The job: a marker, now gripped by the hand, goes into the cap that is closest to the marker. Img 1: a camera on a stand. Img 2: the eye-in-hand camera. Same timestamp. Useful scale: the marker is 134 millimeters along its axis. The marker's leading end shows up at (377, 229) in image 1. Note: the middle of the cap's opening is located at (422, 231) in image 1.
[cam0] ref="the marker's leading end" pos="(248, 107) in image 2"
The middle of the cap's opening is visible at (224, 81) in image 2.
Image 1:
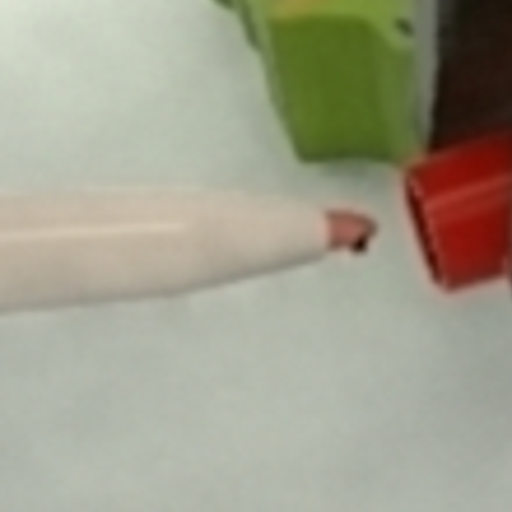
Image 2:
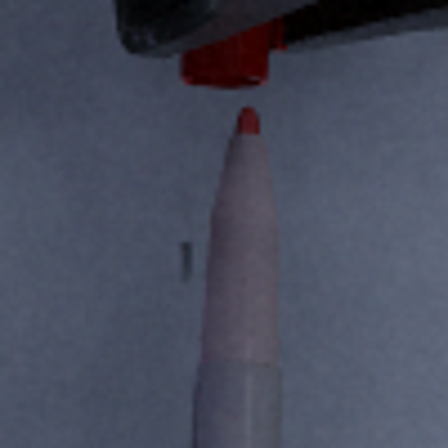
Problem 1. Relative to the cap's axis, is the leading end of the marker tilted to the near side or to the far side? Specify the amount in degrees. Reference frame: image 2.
far side, 15°

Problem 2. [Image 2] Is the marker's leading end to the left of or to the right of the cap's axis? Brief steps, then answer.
Leading end at (248, 107), cap at (224, 81)
Gap along the axis ≈ 3.8 mm
Pushed straight in, it lands at (249, 77)
Its miss has a component of 25.5 px right
Scale that way ≈ 8.4 px/mm
Offset = 25.5 / 8.4 = 3.0 mm
=> right

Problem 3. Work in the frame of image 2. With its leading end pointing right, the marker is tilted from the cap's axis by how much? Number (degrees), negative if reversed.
0

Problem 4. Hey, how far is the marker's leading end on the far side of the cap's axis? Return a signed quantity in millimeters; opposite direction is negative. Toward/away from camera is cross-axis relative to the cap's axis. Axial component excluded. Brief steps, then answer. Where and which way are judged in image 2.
Image 2: leading end at (248, 107), cap at (224, 81)
Image 1: leading end at (377, 229), cap at (422, 231)
Let g be the gap along the axis, d the offset away from image 2's camera, and s the offset to the right in image 2
s ≈ 3.0 mm
In image 2 it looks 3.1 mm out along the axis: 0.98 g + 0.18 d = 3.1
In image 1 it looks -1.1 mm across the axis (down is positive): 0.79 d + 0.61 s = -1.1
Solving: g = 3.8 mm, d = -3.7 mm
=> -3.7
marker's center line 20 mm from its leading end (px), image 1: (106, 248)
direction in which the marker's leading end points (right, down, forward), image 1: [0.97, -0.06, 0.25]
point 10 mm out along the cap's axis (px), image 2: (221, 160)
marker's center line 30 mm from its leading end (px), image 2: (240, 347)
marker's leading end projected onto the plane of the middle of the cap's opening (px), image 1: (426, 214)
